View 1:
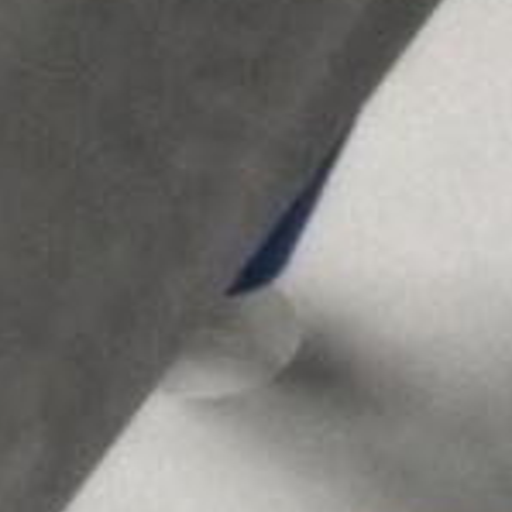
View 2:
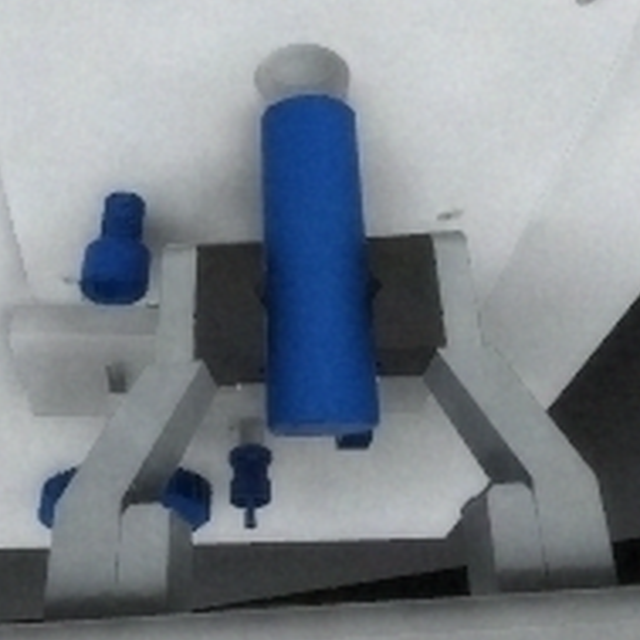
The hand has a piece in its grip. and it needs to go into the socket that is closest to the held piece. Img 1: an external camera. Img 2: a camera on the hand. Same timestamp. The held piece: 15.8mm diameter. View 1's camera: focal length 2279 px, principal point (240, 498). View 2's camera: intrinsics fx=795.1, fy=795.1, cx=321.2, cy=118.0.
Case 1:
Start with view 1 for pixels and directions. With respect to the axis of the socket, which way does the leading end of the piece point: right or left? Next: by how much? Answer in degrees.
14° left
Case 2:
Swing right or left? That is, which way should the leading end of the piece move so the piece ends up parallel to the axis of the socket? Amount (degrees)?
14° right
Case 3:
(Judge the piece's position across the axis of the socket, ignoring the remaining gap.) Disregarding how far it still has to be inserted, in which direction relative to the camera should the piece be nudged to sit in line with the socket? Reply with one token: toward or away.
toward
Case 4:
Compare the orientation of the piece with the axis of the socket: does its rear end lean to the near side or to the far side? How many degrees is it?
6° to the near side
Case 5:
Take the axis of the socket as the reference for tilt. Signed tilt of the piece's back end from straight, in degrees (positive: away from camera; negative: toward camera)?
-6°
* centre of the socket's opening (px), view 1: (193, 323)
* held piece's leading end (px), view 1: (193, 220)
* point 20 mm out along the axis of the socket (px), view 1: (208, 116)
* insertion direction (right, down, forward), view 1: [-0.07, 0.69, 0.72]
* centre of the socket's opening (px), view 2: (302, 80)
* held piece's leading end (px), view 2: (308, 117)
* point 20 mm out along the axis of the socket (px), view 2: (307, 168)
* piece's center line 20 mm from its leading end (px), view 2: (313, 230)
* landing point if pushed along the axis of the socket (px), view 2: (305, 76)
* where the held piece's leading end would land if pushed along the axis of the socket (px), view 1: (186, 315)
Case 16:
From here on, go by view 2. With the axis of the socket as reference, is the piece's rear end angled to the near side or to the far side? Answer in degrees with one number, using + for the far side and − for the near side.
+15
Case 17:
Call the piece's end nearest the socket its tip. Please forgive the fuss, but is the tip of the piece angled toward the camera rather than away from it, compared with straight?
Yes
